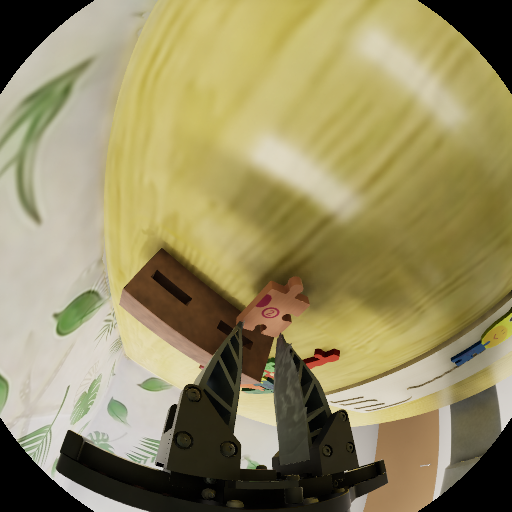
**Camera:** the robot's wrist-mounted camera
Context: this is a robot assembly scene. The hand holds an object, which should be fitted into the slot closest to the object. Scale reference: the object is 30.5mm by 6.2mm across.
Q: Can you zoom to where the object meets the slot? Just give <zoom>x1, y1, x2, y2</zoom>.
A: <zoom>160, 220, 340, 400</zoom>
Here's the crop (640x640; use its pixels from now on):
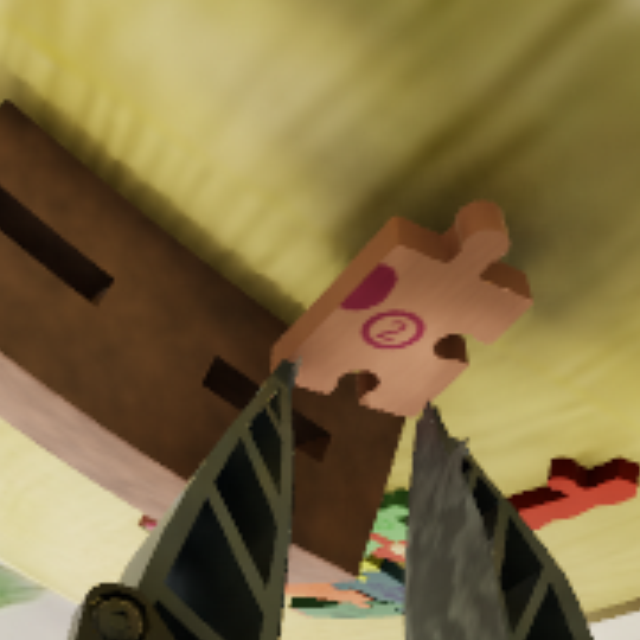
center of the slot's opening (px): (269,411)
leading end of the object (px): (343,385)
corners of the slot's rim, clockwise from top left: (216,354), (332,434), (321,463), (201,384)
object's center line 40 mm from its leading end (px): (481,257)
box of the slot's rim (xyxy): [201, 354, 332, 463]
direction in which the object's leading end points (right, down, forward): [-0.52, 0.69, 0.50]
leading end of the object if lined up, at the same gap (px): (341,383)
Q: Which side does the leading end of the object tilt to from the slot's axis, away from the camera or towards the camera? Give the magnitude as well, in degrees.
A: towards, 2°
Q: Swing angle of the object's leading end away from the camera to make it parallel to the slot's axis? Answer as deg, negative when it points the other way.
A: +2
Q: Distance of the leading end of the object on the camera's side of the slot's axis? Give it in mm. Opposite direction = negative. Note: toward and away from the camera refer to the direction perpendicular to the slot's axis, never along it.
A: -0.4
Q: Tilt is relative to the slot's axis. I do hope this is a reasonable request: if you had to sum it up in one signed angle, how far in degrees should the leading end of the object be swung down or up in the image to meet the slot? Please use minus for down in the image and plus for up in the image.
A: +14°
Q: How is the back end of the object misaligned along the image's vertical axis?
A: Tilted up
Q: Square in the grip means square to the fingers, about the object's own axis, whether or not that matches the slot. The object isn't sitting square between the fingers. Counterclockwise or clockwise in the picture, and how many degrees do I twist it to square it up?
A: Clockwise, 7°
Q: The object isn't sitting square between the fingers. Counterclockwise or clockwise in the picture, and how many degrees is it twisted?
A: Counterclockwise, 7°
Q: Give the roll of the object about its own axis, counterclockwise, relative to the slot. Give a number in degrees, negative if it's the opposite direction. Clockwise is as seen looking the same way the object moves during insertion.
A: +14
